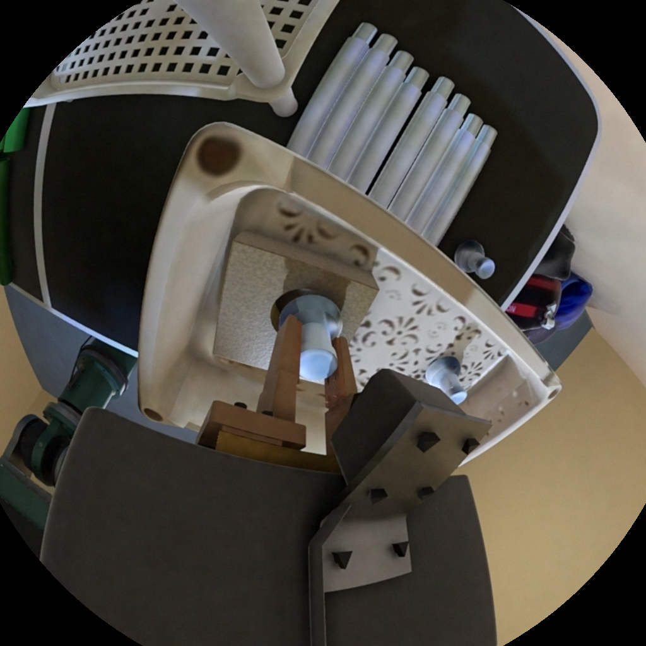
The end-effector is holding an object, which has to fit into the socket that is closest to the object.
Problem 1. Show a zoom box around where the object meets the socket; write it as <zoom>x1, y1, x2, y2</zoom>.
<zoom>230, 260, 370, 400</zoom>
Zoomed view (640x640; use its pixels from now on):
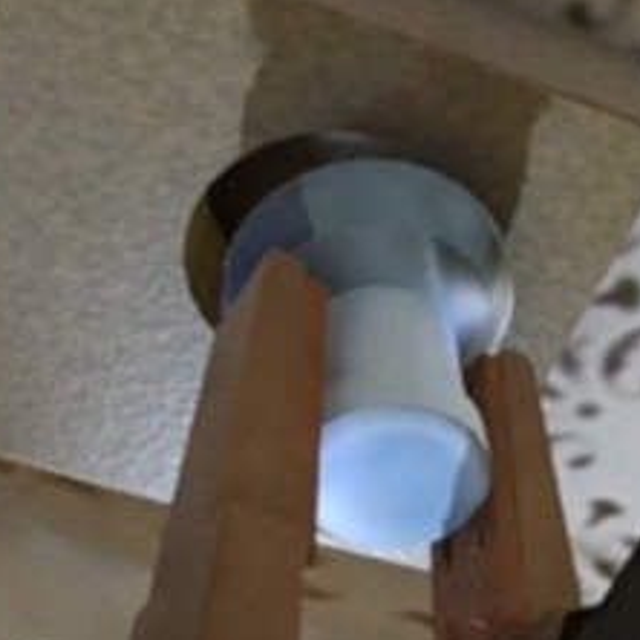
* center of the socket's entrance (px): (333, 267)
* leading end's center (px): (366, 285)
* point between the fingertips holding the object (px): (376, 348)
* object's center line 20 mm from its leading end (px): (379, 394)
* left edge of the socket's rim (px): (182, 259)
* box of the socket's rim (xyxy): [183, 131, 485, 384]
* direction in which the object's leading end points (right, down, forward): [-0.11, -0.57, 0.82]
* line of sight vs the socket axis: 34.0°
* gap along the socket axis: 7 mm
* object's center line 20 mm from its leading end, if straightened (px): (363, 395)
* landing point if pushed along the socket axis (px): (367, 251)
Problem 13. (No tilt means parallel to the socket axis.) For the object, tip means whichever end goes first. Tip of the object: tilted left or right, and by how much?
Left by 4.7°
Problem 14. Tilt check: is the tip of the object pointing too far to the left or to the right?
left
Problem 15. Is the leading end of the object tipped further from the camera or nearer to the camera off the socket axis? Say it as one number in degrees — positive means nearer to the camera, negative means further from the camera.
-0.5
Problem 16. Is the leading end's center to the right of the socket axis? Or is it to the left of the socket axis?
right
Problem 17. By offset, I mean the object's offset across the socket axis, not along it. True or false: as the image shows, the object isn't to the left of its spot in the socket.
True
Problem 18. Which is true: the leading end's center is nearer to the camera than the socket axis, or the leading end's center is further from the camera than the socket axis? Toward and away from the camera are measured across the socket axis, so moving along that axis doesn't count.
nearer
